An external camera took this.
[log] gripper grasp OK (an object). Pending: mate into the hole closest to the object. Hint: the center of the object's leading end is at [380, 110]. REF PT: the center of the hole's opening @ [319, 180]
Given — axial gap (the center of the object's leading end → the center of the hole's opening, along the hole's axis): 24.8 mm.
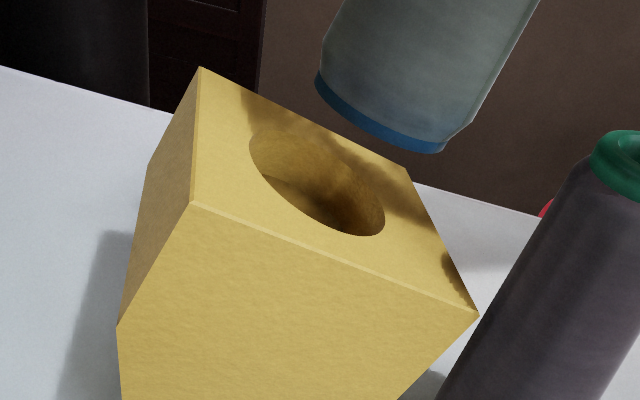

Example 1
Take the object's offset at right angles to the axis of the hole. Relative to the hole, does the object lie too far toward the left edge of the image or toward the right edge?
It lies too far toward the right edge.
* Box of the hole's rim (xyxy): [248, 130, 385, 236]
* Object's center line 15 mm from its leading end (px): [411, 53]
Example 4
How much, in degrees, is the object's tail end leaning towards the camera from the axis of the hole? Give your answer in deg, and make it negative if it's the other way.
3
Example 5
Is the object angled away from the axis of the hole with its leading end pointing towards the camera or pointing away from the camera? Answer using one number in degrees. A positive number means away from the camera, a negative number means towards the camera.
3
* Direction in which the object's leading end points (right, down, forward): [-0.42, 0.77, 0.47]
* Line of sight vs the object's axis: 72°
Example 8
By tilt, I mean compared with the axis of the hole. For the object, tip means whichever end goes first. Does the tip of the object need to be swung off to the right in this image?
No.
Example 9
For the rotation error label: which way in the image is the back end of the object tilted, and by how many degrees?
Left, 6°
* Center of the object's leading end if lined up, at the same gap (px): [373, 102]
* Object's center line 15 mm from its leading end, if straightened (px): [418, 57]
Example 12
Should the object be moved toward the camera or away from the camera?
away from the camera
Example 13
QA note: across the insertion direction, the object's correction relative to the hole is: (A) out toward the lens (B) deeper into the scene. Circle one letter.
B
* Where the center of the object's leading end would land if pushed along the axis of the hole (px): [324, 188]
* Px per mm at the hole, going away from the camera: 1.5
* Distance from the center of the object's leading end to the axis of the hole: 4 mm
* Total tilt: 7°
